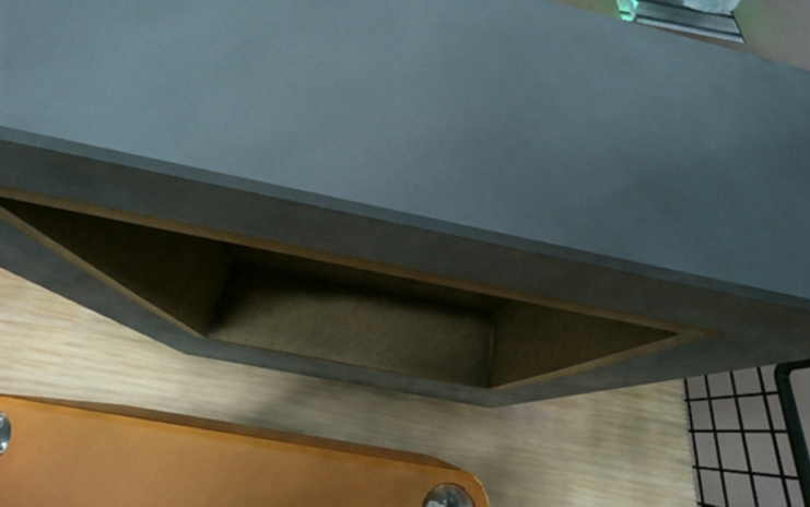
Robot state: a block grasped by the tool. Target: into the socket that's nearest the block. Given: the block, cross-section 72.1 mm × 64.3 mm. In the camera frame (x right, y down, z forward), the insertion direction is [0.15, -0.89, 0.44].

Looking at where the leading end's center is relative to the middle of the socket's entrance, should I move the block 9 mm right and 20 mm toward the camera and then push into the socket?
Yes. It's already straight, so go ahead.
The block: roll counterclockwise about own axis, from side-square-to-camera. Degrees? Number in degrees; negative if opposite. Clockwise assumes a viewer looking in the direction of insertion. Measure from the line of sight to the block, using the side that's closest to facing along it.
10
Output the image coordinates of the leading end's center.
[279, 430]
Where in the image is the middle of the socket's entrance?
[353, 335]
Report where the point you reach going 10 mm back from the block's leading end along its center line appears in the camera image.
[263, 485]
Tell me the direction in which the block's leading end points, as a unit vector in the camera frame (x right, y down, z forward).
[0.15, -0.89, 0.44]
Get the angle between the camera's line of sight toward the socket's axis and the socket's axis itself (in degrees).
78°
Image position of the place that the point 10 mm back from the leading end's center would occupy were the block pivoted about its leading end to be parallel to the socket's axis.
[263, 485]
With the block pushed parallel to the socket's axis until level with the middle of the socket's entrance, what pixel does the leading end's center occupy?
[302, 344]
